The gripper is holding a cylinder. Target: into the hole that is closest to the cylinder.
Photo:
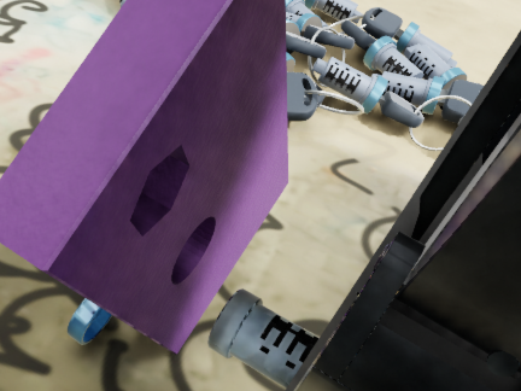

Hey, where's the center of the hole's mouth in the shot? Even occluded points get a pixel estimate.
(194, 251)
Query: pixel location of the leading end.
(225, 317)
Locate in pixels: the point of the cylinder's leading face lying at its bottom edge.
(208, 347)
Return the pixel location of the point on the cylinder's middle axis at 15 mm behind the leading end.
(287, 354)
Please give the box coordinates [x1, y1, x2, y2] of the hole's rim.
[171, 216, 215, 284]
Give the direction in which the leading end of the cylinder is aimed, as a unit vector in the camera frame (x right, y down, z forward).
[-0.82, -0.47, 0.33]
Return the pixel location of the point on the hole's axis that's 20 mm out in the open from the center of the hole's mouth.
(271, 297)
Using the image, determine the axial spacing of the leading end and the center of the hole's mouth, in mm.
14.3 mm
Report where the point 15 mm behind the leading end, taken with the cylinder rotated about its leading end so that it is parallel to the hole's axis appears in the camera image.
(286, 356)
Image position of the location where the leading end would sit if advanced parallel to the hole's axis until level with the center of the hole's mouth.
(170, 283)
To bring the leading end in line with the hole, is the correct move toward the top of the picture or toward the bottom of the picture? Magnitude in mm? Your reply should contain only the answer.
up, 8.9 mm
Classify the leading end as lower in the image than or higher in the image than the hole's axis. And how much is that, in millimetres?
lower, 8.9 mm
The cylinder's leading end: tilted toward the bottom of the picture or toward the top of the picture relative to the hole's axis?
down
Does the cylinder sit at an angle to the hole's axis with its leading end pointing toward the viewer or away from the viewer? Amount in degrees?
away, 1°
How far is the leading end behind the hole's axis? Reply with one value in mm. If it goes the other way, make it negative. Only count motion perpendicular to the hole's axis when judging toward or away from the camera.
-2.3
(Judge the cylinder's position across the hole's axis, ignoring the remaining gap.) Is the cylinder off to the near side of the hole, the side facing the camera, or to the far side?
near
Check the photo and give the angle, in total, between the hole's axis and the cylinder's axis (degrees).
2°
